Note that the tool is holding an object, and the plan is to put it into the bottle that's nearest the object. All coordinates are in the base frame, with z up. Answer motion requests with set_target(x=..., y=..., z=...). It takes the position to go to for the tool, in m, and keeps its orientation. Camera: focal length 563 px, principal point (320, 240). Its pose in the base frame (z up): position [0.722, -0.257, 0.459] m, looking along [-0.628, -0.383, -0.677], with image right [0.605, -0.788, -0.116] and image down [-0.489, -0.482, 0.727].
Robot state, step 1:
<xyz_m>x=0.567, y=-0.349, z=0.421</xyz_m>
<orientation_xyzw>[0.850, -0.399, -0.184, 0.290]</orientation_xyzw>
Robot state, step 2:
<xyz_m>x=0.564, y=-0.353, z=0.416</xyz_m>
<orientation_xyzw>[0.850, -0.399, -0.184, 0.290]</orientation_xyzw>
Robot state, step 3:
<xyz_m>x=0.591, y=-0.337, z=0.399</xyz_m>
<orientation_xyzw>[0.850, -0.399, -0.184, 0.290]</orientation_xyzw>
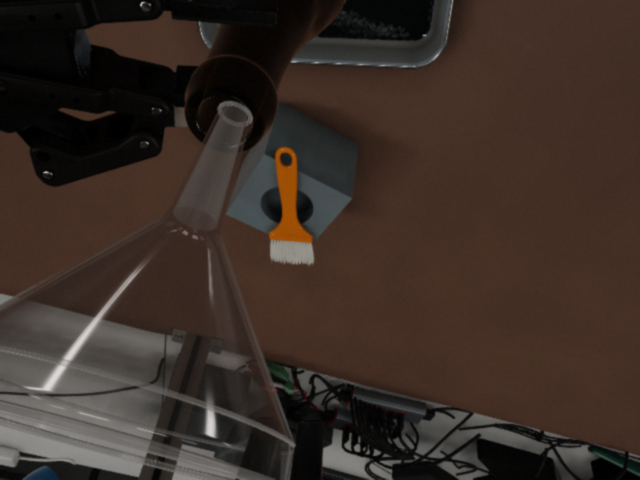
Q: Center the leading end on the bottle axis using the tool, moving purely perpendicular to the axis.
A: set_target(x=0.583, y=-0.336, z=0.399)
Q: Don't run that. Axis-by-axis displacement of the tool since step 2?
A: x=0.027, y=0.016, z=-0.017
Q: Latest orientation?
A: [0.850, -0.399, -0.184, 0.290]
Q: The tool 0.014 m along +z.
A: set_target(x=0.591, y=-0.337, z=0.413)
